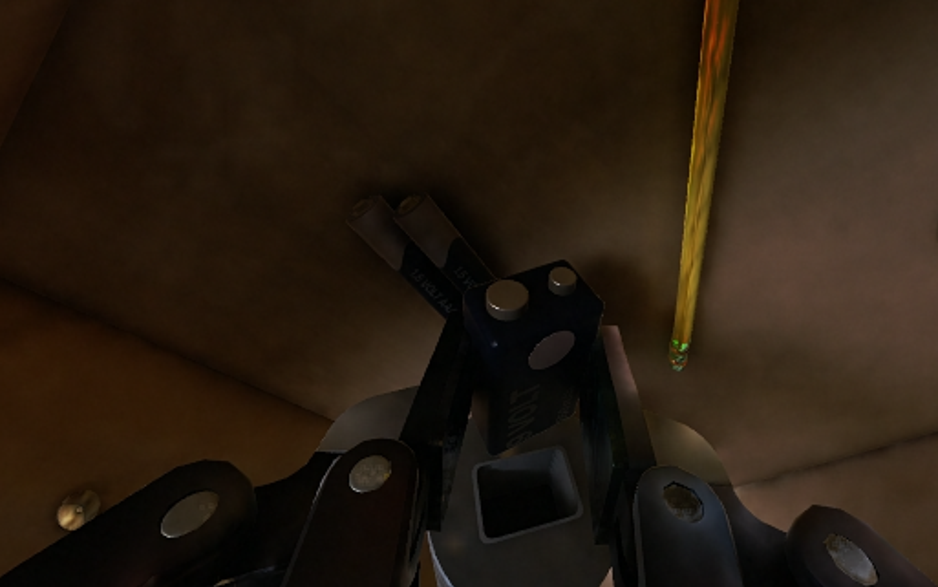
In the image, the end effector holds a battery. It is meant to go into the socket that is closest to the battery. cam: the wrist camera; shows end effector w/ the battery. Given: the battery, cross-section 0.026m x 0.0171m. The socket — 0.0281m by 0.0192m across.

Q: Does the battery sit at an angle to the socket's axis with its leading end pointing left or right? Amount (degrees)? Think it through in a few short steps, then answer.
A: Leading end at (521, 409)
30 mm back along its center line: (529, 340)
If it were straight, that would be at (531, 341)
The difference has a component of 2.2 px left
At about 4.38 px/mm, that's 2.2 / 4.38 = 0.5 mm
Its tail end leans asin(0.5 / 30) = 1° that way, so its leading end points right
So: 1 degree right

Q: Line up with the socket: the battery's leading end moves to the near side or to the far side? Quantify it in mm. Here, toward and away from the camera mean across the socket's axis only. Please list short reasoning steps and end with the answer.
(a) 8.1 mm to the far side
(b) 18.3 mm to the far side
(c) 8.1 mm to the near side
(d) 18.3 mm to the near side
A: Leading end at (521, 409), socket at (526, 489)
Gap along the axis ≈ 29.6 mm
Pushed straight in, it lands at (513, 458)
Its miss has a component of 28.3 px to the far side
Scale that way ≈ 3.48 px/mm
Offset = 28.3 / 3.48 = 8.1 mm
So: c

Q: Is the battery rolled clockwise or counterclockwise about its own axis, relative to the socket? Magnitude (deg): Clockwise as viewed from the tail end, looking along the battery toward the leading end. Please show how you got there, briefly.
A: Across its leading end, its midline runs from (477, 431) to (560, 390)
Matched to the socket, that would run from (474, 419) to (565, 400)
So it's rolled about 14° counterclockwise
So: 14 degrees counterclockwise

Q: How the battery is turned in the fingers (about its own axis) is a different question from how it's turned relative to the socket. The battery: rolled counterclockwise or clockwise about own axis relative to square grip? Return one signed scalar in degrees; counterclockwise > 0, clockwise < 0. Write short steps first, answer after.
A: Across its leading end, its midline runs from (477, 431) to (560, 390)
Square in the fingers, that would run from (474, 406) to (567, 413)
So it's rolled about 31° counterclockwise
So: +31
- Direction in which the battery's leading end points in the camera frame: [-0.09, 0.79, 0.60]
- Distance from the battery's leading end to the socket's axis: 9.9 mm
